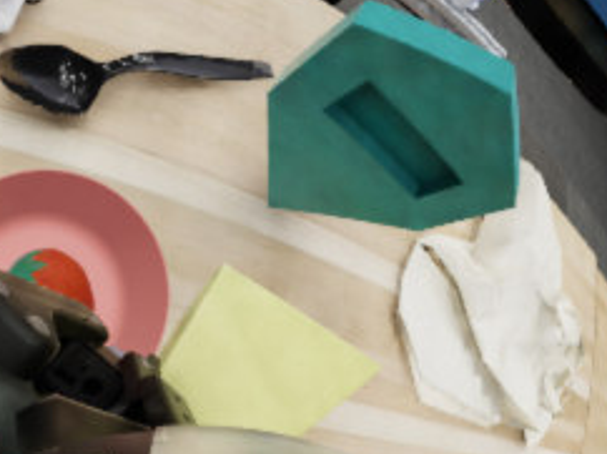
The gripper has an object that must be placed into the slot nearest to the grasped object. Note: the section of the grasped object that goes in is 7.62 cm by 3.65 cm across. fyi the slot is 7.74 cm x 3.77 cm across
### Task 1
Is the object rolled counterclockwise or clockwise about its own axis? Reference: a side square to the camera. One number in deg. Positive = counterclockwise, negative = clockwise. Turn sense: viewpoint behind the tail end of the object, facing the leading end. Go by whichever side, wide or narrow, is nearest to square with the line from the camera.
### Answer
-18.2
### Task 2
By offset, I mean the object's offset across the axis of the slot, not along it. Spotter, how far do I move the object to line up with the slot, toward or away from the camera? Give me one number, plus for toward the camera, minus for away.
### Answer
-4.8 mm
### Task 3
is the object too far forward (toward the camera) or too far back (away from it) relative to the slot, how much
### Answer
too far forward, 4.8 mm
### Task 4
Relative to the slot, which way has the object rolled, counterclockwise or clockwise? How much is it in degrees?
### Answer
10.7 degrees counterclockwise
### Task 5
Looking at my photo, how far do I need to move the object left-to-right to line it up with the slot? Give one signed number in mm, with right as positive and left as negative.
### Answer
+12.3 mm
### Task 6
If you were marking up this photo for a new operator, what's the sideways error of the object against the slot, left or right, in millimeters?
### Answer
Left, 12.3 mm
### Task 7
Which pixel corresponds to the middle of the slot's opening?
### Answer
[395, 145]
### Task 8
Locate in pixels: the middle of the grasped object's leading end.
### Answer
[289, 326]
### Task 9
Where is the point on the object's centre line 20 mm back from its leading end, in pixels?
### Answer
[269, 368]
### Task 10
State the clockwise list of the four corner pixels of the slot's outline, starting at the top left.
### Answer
[321, 110], [368, 79], [464, 183], [414, 199]
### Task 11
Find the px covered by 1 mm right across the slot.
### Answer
1.9
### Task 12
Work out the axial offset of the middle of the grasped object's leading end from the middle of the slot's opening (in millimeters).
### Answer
121.7
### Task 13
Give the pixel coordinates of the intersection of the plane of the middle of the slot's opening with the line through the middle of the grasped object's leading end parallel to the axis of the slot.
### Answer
[375, 130]
